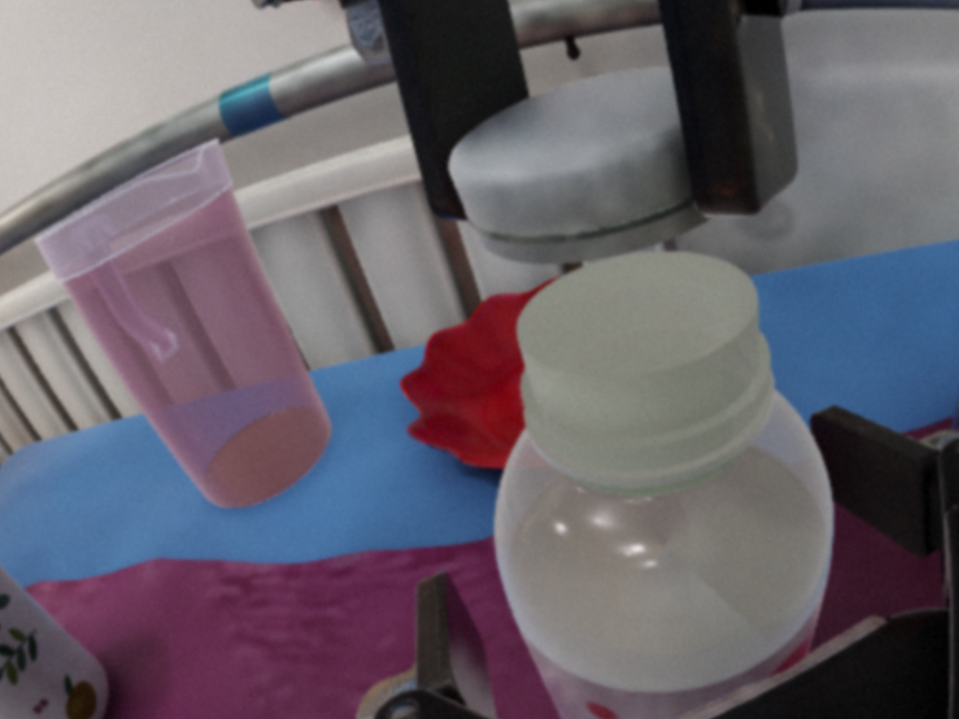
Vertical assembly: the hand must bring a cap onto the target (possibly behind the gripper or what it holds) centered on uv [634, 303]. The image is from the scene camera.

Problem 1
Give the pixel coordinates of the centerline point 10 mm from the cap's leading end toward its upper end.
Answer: [589, 122]
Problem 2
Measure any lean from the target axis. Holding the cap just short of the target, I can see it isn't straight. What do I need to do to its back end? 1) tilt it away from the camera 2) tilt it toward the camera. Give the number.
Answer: 1
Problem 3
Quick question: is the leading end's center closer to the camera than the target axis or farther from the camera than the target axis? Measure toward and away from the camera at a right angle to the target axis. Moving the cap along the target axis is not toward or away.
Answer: Farther
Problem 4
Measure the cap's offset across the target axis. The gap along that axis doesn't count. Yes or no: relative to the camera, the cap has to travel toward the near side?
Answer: Yes
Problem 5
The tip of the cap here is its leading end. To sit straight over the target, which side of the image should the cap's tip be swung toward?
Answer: Left
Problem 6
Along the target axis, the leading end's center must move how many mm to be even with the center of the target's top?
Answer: 15.8 mm
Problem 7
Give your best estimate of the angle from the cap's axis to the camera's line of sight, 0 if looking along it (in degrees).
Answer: 67°
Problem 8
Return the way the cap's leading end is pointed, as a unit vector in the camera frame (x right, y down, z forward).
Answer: [0.31, 0.72, 0.62]
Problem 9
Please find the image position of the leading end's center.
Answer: [608, 187]
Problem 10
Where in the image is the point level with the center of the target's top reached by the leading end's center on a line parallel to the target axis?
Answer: [628, 285]
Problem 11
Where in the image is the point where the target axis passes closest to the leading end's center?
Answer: [615, 199]
